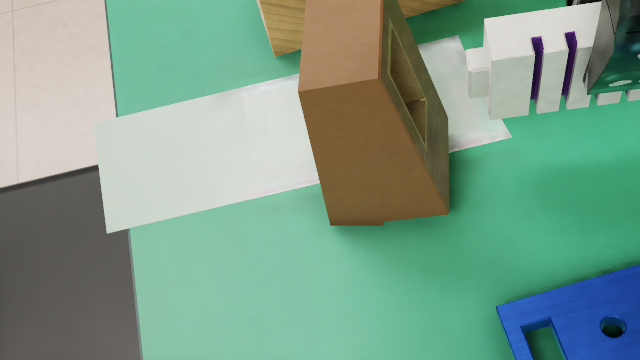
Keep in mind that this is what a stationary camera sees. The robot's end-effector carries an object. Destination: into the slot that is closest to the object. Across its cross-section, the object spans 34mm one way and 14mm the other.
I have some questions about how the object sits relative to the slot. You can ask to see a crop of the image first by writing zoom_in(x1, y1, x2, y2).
zoom_in(300, 0, 640, 340)
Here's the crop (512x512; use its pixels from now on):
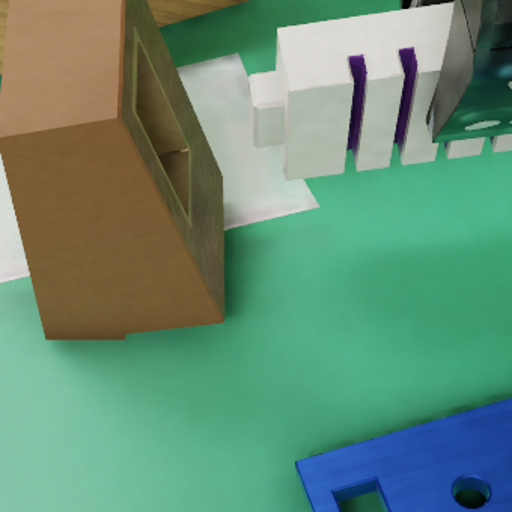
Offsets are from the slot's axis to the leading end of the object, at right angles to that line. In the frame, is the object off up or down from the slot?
up
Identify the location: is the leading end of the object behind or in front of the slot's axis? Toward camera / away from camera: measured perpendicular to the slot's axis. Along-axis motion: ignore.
behind
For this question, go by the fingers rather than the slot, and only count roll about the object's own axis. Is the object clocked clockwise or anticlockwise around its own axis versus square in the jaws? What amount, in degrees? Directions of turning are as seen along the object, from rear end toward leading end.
anticlockwise, 8 degrees
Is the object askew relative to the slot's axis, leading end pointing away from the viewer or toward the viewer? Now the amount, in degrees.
toward, 13 degrees
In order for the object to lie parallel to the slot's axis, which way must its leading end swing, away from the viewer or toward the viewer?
away
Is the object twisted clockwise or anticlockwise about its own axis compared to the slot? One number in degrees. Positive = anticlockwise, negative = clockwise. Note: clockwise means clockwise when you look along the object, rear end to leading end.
5
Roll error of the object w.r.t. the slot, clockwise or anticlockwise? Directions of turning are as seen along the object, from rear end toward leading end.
anticlockwise
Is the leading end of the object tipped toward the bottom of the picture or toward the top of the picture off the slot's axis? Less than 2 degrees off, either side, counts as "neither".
neither
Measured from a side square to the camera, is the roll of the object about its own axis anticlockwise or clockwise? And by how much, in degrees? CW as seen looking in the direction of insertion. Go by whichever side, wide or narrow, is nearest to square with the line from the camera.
clockwise, 32 degrees
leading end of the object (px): [251, 112]
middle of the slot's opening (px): [164, 132]
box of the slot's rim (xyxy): [135, 38, 188, 218]
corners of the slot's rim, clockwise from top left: [137, 38], [188, 149], [188, 218], [135, 111]
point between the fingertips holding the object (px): [490, 79]
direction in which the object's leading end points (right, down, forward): [-0.99, 0.13, 0.10]
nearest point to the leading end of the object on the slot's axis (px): [242, 119]
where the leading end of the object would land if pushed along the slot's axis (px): [176, 124]
